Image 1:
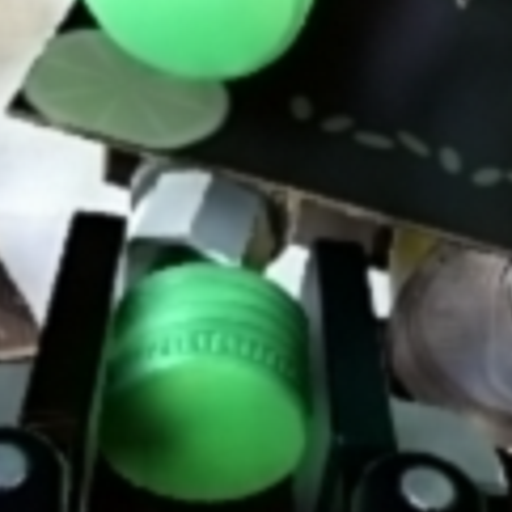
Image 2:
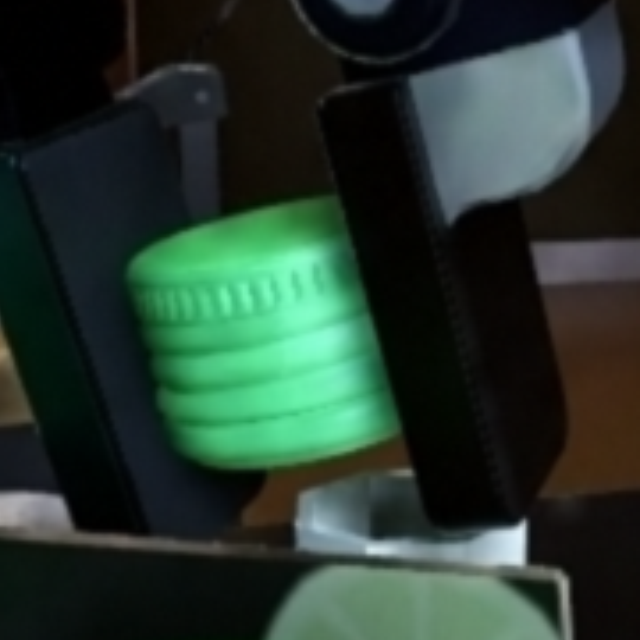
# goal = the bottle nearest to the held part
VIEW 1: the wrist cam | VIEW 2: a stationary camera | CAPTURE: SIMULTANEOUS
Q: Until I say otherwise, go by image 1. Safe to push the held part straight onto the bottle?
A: No. Tilt the held part's tail end 12 degrees to the left and 6 degrees further from the camera, pivoting on its leading end. Move the held part 5.7 mm to the left and 3.5 mm further from the camera. Then guide it straight on.
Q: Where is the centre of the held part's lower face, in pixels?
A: (210, 332)
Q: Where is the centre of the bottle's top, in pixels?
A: (179, 288)
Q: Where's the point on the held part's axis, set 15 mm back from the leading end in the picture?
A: (205, 424)
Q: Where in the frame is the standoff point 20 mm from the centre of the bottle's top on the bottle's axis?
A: (132, 402)
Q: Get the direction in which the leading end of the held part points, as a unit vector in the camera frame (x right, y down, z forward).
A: [-0.03, -0.60, 0.80]
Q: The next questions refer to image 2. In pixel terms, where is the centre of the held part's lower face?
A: (329, 417)
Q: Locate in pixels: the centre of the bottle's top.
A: (410, 505)
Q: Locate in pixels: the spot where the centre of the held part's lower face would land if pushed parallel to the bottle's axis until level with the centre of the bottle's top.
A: (330, 509)
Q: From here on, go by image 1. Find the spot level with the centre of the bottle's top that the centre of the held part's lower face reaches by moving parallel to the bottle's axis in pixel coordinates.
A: (226, 287)
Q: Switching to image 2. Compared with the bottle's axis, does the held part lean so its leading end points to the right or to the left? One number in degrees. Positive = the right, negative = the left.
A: 13
